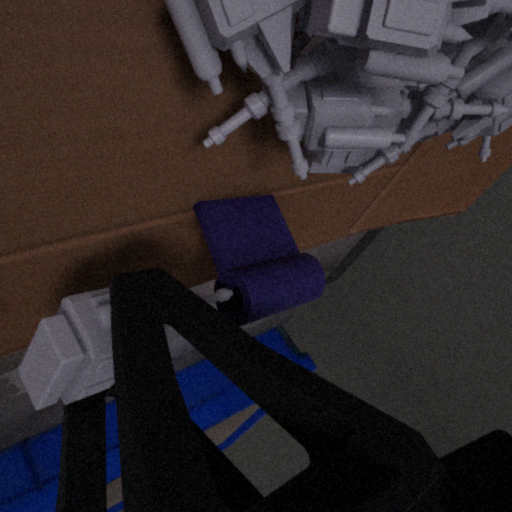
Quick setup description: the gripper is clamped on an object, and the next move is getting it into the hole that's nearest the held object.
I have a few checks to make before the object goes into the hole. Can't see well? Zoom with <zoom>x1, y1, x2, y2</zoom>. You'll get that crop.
<zoom>170, 240, 270, 340</zoom>
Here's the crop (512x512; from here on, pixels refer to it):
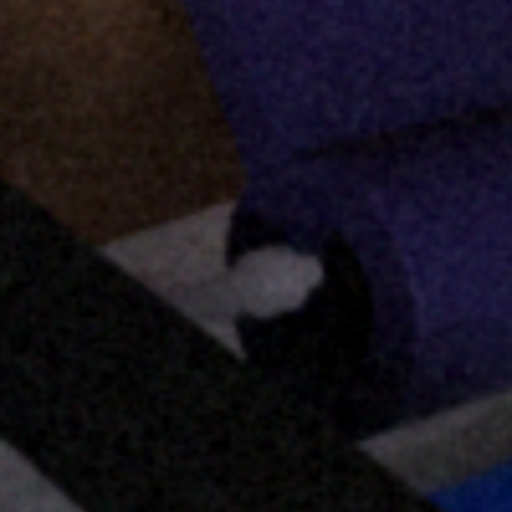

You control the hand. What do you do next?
Swing the object's rear end 5° to the far side, pivoting on its leading end. Move the object 2.0 mm toward the bottom of the picture and 2.7 mm to the far side. Then slide it straight in.

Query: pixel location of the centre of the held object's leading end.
x=310, y=270

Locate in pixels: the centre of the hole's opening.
x=316, y=299

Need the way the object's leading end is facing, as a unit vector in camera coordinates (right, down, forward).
[0.66, -0.14, 0.74]

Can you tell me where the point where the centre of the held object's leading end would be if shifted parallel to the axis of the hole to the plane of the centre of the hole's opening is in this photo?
x=333, y=263

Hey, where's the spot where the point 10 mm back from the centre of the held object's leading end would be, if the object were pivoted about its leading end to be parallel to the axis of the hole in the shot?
x=191, y=303

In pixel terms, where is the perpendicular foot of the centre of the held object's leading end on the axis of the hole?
x=294, y=306
